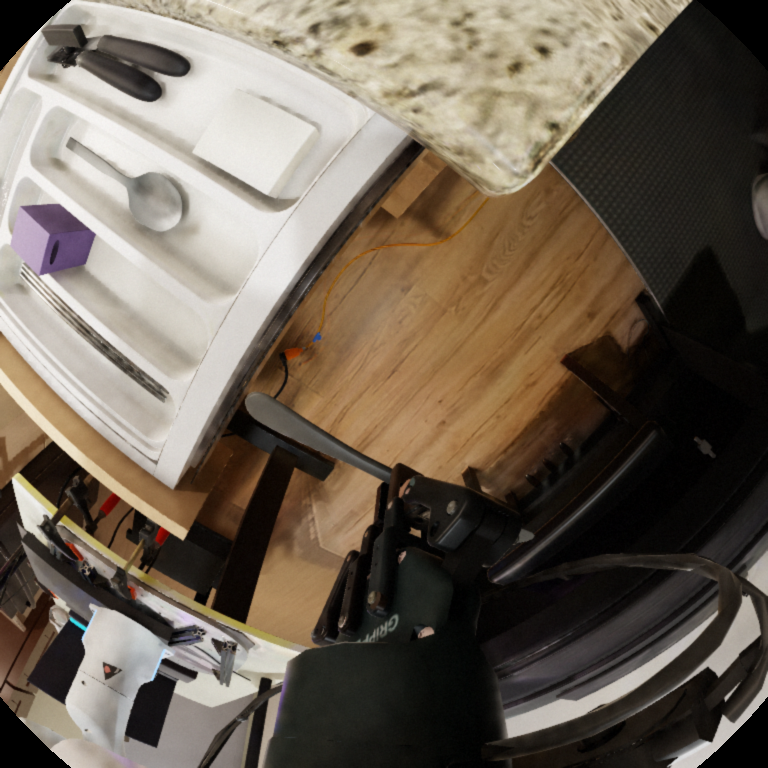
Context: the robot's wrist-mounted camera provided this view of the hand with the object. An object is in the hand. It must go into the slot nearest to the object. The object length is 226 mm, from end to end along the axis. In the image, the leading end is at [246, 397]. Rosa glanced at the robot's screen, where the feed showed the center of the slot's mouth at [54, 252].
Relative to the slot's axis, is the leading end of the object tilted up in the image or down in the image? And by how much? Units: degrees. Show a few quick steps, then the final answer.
Leading end at [246, 397]
50 mm back along its center line: [317, 439]
If it were straight, that would be at [314, 442]
The difference has a component of 4.1 px up in the image
At about 1.63 px/mm, that's 4.1 / 1.63 = 2.5 mm
Its tail end leans asin(2.5 / 50) = 3° that way, so its leading end points down in the image
So: Down, 3°

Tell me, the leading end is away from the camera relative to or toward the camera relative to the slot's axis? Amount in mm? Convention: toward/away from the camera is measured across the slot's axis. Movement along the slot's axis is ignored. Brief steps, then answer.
Leading end at [246, 397], slot at [54, 252]
Gap along the axis ≈ 195.9 mm
Pushed straight in, it lands at [48, 241]
Its miss has a component of 10.8 px toward the camera
Scale that way ≈ 0.8 px/mm
Offset = 10.8 / 0.8 = 13.5 mm
So: Toward, 13.5 mm

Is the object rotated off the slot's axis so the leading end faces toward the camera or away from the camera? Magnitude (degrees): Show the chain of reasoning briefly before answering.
If it were straight, the object would be seen about 87° from end-on
It's seen about 79° from end-on
Its tail end leans 87 - 79 = 8° toward the camera, so its leading end points away from the camera
So: Away, 8°
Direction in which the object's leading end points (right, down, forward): [-0.86, -0.50, -0.14]
